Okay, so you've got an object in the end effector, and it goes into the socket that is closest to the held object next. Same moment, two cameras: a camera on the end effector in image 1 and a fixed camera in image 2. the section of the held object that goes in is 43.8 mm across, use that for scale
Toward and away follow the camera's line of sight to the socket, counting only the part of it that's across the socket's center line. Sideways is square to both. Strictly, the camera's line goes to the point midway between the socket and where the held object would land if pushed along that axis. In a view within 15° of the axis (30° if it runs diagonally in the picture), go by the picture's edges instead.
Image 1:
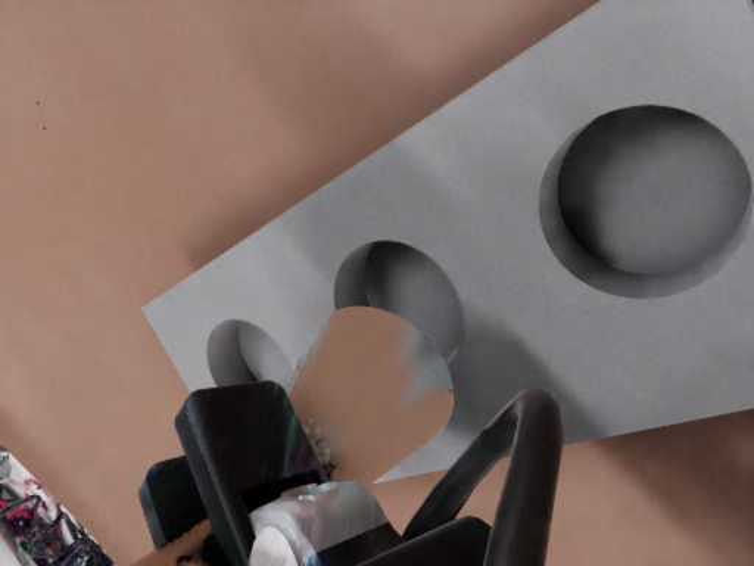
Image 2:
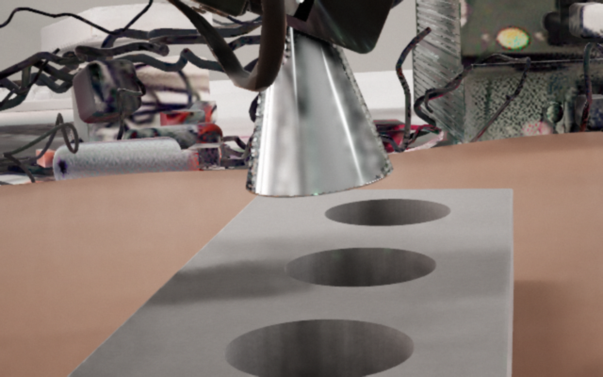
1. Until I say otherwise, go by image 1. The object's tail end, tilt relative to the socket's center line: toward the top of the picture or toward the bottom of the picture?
down
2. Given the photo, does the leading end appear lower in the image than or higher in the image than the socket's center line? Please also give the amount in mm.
11.4 mm lower
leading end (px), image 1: (376, 379)
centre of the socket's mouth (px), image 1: (394, 311)
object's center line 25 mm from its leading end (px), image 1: (331, 435)
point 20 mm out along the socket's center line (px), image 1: (361, 337)
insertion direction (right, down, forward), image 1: [0.50, -0.34, 0.80]
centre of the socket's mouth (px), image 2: (360, 266)
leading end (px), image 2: (319, 178)
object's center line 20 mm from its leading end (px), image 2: (310, 111)
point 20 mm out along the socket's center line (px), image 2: (358, 200)
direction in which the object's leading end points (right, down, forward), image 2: [0.13, 0.97, 0.22]
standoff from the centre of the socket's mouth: 27.7 mm
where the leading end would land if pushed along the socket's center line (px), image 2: (323, 269)
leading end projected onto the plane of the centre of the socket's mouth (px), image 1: (421, 337)
